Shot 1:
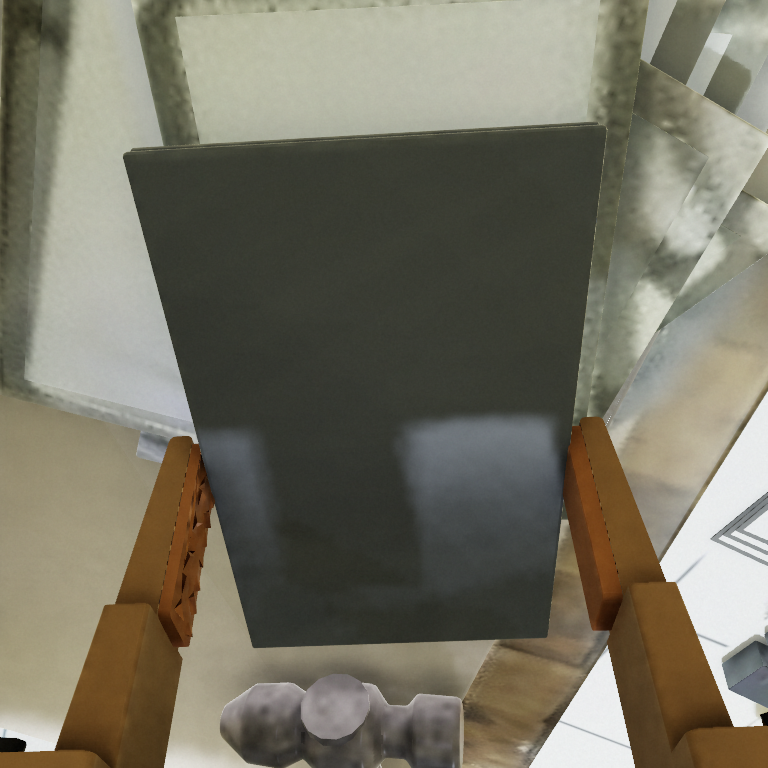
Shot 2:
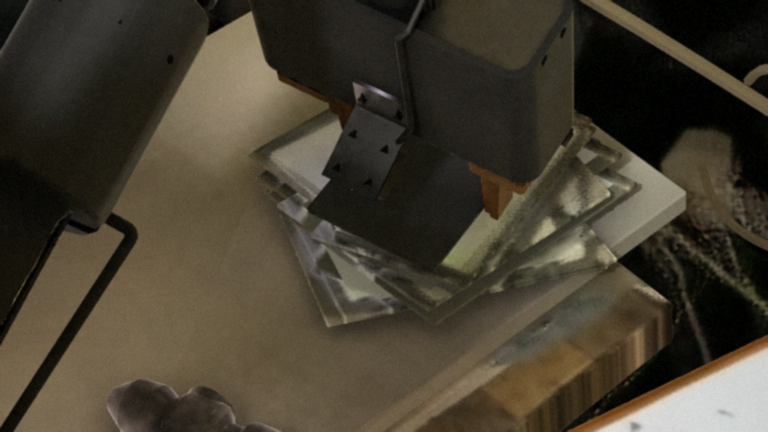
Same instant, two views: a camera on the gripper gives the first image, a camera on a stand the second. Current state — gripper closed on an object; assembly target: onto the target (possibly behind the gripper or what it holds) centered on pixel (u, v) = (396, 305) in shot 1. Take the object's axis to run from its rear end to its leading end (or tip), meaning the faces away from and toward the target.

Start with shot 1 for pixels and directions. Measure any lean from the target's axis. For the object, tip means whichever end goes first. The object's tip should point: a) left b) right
b

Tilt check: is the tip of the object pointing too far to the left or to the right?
left

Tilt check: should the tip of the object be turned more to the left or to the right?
right

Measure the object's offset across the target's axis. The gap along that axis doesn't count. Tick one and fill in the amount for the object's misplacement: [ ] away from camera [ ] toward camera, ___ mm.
Away from camera, 14.9 mm

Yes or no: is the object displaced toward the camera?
No

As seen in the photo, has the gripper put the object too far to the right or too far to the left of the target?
It has put it too far to the right.

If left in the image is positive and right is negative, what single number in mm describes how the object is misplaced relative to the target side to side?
-3.8 mm

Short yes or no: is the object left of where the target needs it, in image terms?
No
